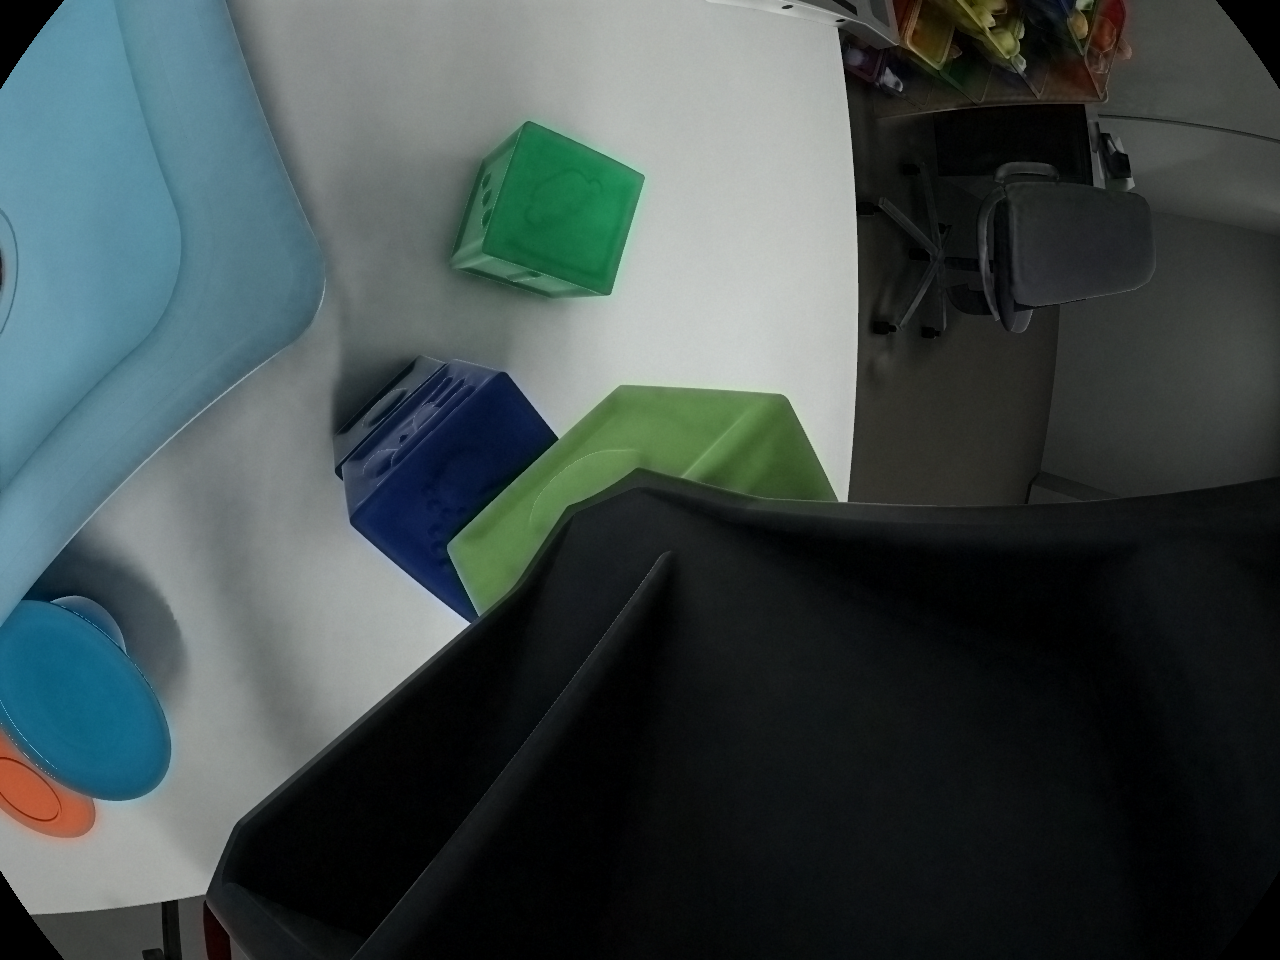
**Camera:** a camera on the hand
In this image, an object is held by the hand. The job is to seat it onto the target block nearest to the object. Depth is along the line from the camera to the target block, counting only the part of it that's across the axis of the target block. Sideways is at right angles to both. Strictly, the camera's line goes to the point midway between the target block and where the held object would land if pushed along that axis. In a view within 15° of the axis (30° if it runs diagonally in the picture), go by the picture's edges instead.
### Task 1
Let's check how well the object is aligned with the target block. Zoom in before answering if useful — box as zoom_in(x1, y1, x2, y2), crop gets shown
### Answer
zoom_in(260, 290, 830, 860)
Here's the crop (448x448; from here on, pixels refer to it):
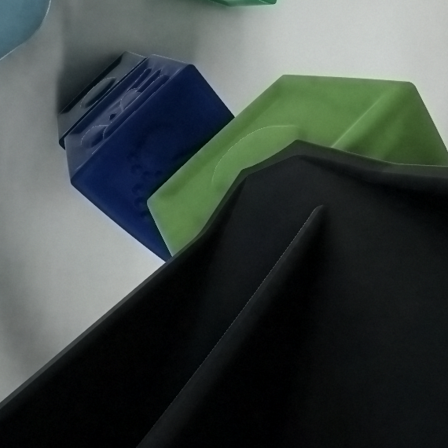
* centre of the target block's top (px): [182, 176]
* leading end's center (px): [270, 197]
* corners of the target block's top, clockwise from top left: [68, 183], [193, 61], [279, 170], [179, 274]
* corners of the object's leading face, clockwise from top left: [143, 200], [285, 70], [368, 192], [259, 306]
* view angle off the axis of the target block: 27°
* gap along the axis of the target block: 0.0241 m
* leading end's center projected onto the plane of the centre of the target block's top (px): [235, 172]
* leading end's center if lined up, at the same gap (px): [210, 204]
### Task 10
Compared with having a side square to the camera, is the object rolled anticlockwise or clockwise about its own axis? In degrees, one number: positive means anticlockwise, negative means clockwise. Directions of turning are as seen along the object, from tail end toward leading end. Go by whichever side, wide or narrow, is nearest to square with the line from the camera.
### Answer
-13
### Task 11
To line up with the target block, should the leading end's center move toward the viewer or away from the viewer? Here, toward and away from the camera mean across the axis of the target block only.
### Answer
toward
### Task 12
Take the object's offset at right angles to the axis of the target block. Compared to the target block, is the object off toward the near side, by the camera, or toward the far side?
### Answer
Toward the far side, 15.0 mm.
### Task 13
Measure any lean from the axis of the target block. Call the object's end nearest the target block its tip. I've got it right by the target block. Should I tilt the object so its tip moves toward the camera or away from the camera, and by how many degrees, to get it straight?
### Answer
Tip toward the camera, 8°
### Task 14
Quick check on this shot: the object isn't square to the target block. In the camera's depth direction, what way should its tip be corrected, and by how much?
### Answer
Toward the camera, 8°
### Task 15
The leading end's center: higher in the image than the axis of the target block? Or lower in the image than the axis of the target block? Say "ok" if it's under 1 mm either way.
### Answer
higher
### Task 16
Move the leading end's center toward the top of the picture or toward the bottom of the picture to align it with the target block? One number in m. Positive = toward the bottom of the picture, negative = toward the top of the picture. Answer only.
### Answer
0.0128
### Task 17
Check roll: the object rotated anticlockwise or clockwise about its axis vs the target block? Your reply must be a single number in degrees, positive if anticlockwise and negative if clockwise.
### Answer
-1
